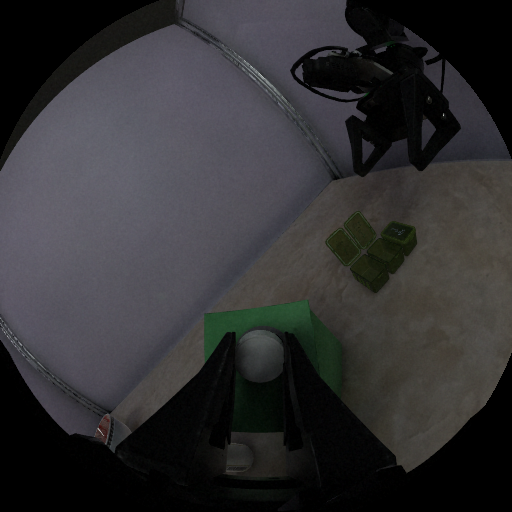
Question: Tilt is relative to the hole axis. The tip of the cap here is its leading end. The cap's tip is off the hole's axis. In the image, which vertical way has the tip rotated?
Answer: Up
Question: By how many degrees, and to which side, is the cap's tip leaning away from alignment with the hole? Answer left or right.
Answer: 10.1 degrees, left
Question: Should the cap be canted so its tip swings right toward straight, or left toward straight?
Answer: Right
